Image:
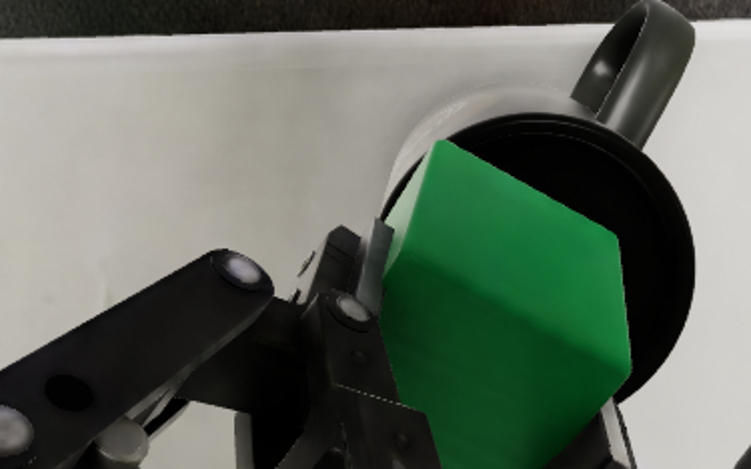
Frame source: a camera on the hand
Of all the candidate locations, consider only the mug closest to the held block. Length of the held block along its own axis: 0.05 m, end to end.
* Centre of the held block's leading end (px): [479, 259]

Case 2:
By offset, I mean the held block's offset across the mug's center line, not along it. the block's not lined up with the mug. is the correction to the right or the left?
to the right

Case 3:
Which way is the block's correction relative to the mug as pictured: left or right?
Right
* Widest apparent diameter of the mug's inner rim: 298 px
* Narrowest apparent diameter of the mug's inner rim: 284 px

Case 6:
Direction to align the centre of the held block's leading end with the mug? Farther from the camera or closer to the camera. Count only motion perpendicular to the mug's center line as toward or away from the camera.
Farther

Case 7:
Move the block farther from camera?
Yes

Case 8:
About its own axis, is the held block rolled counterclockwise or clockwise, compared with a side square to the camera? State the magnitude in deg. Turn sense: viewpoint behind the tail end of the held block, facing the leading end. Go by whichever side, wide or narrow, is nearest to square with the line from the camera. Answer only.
22° clockwise
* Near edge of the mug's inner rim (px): [505, 135]
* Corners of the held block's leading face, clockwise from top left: [438, 132], [620, 234], [514, 369], [345, 284]
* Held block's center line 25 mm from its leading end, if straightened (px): [482, 291]
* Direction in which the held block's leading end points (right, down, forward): [0.05, -0.47, 0.88]
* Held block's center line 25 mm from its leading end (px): [469, 322]

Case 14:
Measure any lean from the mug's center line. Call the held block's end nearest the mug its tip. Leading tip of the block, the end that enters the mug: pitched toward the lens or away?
Toward the lens

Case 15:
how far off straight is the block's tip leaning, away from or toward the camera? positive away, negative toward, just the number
-16°
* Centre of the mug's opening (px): [535, 280]

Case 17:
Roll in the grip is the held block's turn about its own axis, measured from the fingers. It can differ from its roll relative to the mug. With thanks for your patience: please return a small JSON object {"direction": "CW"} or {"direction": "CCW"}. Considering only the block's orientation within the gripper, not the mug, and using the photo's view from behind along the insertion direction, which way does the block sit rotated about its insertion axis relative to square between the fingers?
{"direction": "CCW"}

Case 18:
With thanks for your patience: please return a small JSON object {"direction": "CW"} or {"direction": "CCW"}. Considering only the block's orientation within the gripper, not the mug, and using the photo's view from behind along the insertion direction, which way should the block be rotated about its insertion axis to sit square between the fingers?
{"direction": "CW"}
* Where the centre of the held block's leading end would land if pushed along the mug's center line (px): [477, 246]
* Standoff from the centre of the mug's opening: 12 mm

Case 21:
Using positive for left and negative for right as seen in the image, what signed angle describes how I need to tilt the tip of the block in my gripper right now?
10°

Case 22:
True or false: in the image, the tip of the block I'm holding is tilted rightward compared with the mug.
True
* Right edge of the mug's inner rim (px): [680, 249]
